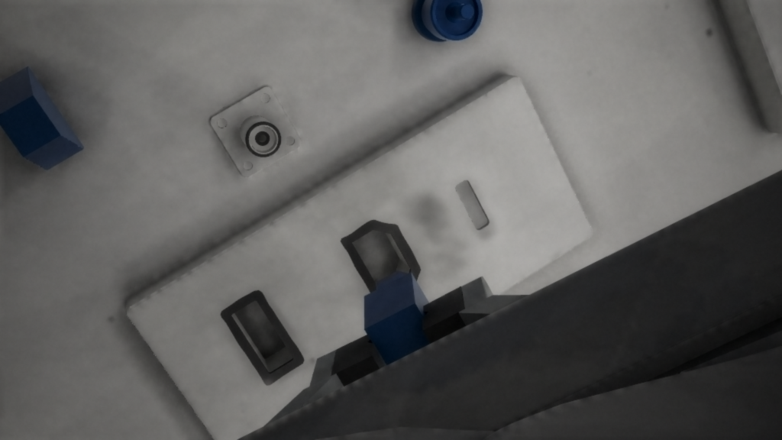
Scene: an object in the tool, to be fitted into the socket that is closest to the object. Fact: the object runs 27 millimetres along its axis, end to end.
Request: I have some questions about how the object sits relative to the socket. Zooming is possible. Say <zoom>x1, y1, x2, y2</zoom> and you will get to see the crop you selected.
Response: <zoom>290, 170, 500, 380</zoom>
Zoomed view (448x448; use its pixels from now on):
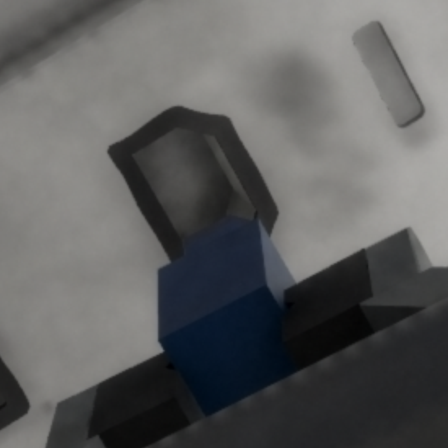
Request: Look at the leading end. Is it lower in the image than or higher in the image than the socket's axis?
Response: Lower
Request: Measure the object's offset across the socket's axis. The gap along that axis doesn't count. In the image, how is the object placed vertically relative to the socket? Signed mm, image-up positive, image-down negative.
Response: -3.9 mm
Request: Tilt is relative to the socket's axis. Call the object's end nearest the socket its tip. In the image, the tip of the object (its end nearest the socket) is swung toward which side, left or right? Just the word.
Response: right
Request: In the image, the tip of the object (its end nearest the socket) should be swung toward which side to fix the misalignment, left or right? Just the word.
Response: left
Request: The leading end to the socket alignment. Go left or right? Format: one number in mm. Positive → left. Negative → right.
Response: -0.3
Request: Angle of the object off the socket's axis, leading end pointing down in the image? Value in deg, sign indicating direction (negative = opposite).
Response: -6
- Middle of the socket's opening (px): (202, 196)
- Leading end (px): (251, 284)
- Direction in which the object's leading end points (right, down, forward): [-0.03, -0.32, 0.95]
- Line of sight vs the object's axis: 24°
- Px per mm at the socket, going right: 7.9
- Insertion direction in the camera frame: [-0.25, -0.21, 0.94]
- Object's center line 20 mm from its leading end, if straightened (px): (304, 343)
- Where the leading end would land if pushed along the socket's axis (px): (200, 227)
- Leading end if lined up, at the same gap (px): (253, 249)
